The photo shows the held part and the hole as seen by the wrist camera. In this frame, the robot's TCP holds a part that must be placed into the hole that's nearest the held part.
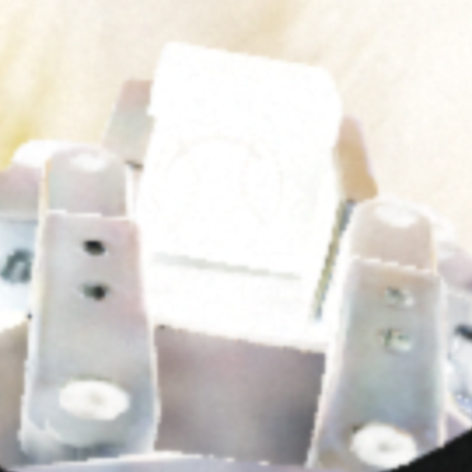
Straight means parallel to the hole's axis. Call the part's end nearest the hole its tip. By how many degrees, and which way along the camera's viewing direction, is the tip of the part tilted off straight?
3.2° away from the camera
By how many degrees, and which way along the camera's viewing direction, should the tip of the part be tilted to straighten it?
3.2° toward the camera
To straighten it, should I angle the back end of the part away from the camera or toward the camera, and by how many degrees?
Away from the camera, 3.2 degrees
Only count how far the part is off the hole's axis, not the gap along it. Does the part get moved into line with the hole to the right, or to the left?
right
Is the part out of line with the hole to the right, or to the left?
left
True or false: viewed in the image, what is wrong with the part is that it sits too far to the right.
False
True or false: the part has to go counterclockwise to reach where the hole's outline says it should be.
False.
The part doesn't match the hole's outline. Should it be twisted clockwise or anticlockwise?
clockwise
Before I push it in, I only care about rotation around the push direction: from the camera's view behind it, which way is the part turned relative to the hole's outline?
Counterclockwise
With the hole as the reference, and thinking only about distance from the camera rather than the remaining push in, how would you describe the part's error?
Closer to the camera than the target
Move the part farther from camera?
Yes
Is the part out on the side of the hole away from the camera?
No
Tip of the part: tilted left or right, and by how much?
Left by 4.5°
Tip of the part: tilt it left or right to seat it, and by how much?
Right by 4.5°
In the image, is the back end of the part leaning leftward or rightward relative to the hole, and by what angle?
Rightward, 4.5°
